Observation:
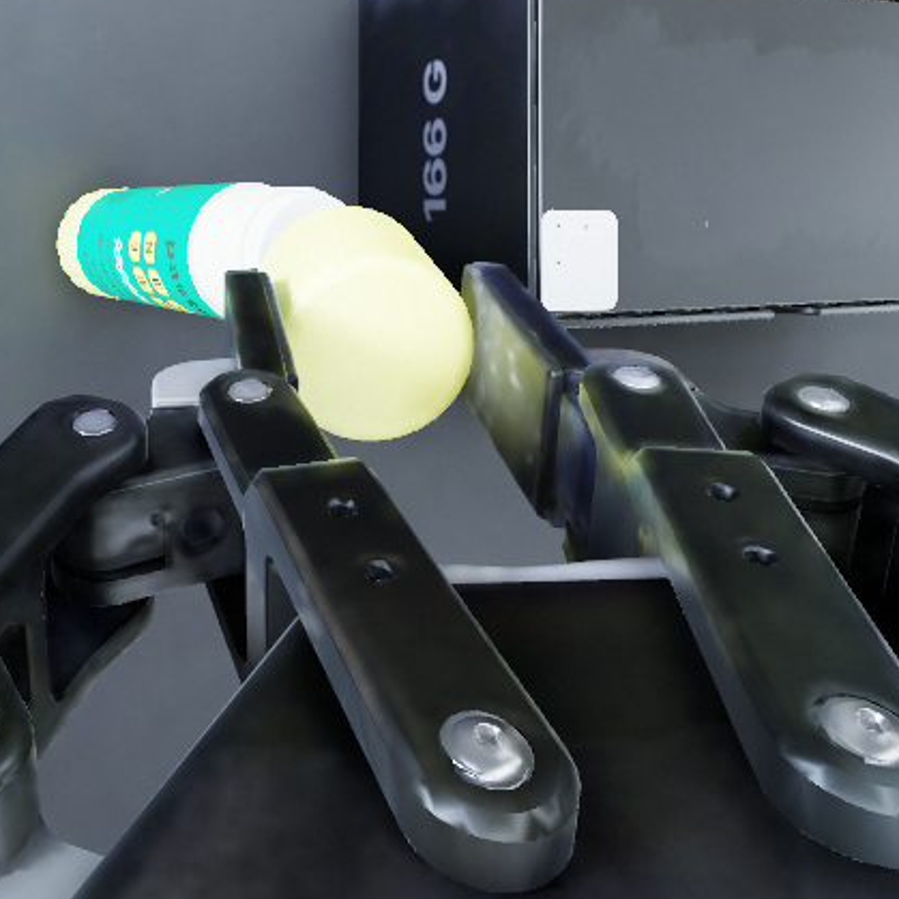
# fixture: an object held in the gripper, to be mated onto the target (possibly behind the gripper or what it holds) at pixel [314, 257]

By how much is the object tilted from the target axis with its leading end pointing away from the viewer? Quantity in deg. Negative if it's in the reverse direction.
22
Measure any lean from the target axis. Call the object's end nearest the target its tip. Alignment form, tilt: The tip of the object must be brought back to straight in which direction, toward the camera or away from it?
The tip must be brought back 22° toward the camera.
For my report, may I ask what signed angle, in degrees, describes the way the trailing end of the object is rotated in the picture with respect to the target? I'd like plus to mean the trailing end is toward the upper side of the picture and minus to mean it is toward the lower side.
-18°
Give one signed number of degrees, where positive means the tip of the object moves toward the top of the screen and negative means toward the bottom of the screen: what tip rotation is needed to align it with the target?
-18
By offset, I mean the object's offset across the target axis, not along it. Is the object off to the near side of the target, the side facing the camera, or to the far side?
near
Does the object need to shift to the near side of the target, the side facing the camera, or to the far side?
far
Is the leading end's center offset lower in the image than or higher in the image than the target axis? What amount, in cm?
0.54 cm lower
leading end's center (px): (342, 289)
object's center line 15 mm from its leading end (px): (358, 319)
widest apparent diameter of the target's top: 132 px
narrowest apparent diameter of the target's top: 112 px
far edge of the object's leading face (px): (425, 306)
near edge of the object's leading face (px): (258, 271)
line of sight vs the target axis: 32 degrees
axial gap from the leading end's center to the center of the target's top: 1.16 cm
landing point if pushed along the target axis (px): (307, 285)
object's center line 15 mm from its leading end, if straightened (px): (393, 295)
